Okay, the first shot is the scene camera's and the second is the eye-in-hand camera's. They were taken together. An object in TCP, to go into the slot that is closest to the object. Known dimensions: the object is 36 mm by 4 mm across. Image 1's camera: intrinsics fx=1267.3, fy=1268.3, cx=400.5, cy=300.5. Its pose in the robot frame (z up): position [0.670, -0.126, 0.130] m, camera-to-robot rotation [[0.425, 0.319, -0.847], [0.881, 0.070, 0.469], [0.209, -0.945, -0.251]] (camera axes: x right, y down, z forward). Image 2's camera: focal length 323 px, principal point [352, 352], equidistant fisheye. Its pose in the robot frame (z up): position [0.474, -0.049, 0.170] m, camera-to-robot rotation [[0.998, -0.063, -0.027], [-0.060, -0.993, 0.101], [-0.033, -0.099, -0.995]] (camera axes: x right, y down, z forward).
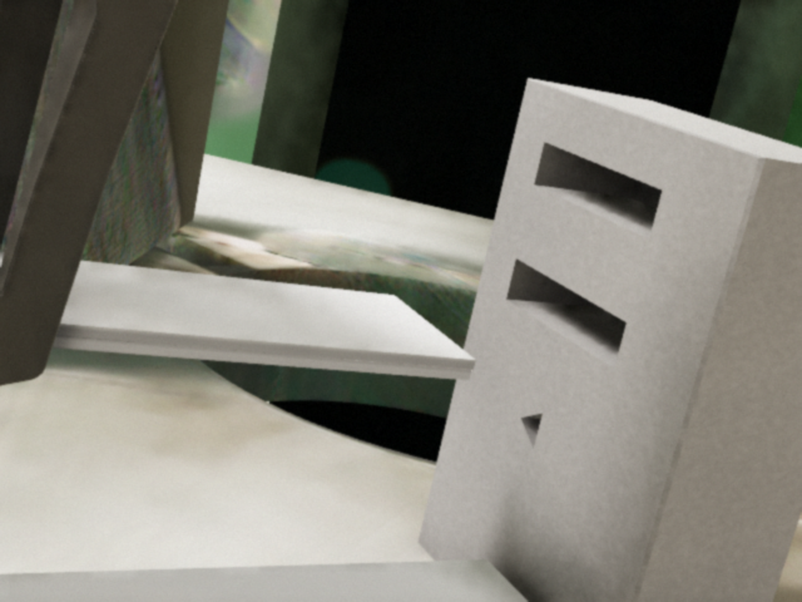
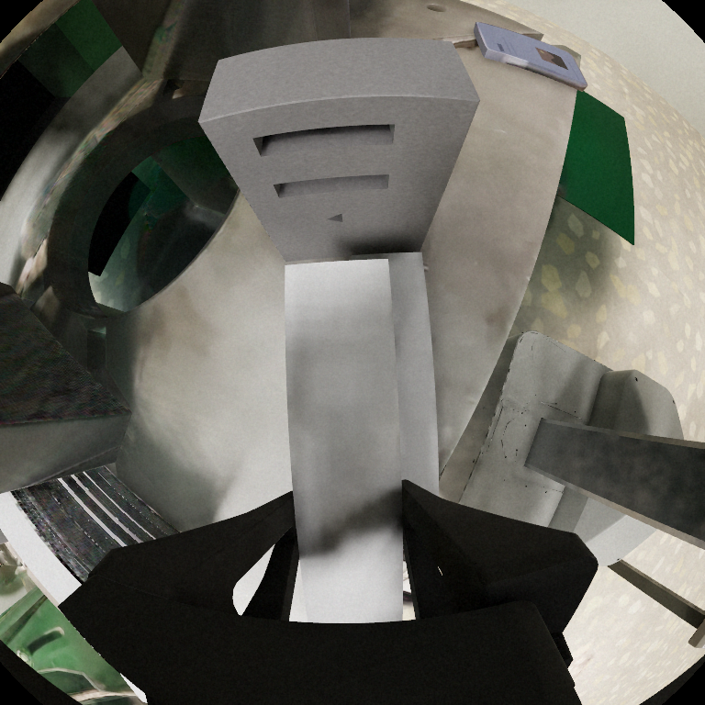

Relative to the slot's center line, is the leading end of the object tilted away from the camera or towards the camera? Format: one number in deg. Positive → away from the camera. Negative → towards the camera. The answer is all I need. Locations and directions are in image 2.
1

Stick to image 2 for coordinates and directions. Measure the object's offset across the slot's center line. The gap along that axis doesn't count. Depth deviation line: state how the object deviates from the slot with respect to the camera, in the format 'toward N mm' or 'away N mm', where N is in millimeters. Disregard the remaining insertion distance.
away 7 mm

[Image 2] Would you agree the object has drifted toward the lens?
No

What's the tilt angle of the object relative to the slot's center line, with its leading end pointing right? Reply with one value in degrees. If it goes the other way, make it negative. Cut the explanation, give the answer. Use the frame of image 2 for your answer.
1

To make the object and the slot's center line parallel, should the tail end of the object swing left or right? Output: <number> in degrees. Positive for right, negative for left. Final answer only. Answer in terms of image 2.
1
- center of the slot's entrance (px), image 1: [562, 310]
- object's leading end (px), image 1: [430, 335]
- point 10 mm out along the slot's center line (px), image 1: [520, 306]
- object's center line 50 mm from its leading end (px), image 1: [181, 311]
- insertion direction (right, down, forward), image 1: [0.88, 0.07, 0.47]
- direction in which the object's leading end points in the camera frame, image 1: [0.88, 0.10, 0.47]
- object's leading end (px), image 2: [336, 263]
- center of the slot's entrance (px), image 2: [331, 185]
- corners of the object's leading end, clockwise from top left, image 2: [285, 265], [388, 258], [387, 263], [287, 269]
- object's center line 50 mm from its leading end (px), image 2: [342, 408]
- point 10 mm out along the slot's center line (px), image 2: [332, 207]
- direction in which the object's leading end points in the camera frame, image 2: [-0.05, -0.99, 0.12]
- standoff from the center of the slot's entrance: 29 mm
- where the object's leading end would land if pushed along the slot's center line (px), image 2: [333, 195]
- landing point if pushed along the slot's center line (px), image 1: [553, 343]

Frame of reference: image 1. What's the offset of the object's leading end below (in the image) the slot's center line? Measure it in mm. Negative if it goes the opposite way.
7
